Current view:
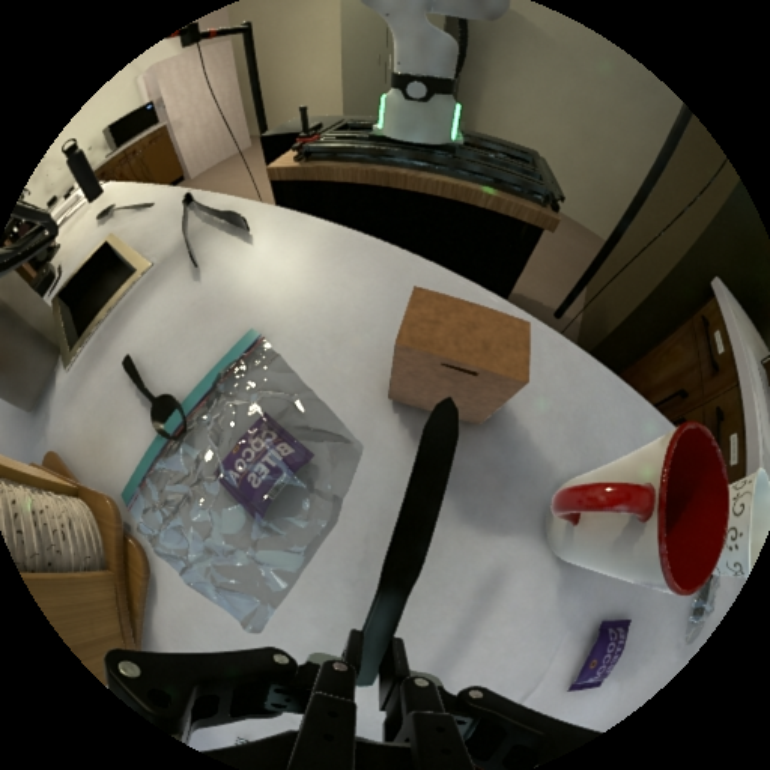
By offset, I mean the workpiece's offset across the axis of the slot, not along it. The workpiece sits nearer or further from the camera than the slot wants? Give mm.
Nearer, 7.0 mm.

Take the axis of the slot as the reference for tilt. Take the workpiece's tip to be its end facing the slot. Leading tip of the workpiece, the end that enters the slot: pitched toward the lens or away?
Toward the lens

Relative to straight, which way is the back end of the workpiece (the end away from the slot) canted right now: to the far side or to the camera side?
Far side

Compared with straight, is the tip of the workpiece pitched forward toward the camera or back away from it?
The tip is pitched forward toward the camera.

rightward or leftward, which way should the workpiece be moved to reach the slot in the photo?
rightward

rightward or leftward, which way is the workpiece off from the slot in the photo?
leftward

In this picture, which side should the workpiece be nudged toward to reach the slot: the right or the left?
It should be nudged toward the right.
